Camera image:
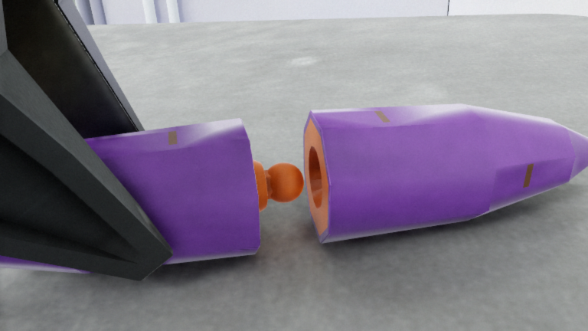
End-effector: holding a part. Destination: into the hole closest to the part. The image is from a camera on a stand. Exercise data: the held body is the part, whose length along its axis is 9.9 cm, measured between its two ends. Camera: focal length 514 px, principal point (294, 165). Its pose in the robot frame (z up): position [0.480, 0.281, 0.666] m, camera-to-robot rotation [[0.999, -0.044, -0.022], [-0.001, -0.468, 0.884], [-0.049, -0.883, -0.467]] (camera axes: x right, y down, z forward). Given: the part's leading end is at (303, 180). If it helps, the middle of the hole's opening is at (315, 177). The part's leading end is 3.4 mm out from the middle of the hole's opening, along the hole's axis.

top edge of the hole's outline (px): (312, 147)
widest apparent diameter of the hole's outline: 61 px
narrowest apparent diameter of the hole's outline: 11 px
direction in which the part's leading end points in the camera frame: [0.97, -0.11, 0.20]
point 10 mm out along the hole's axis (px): (279, 181)
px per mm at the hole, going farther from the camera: 0.7
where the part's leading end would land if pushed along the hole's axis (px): (315, 178)

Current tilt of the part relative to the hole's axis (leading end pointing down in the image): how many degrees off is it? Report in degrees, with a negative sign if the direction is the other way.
-1

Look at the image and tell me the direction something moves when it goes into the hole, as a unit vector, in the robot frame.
[0.98, 0.17, -0.02]

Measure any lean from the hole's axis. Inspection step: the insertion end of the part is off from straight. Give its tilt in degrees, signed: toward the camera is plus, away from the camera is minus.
-3°

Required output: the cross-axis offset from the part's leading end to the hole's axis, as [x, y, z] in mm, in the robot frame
[0.0, 0.0, 0.4]
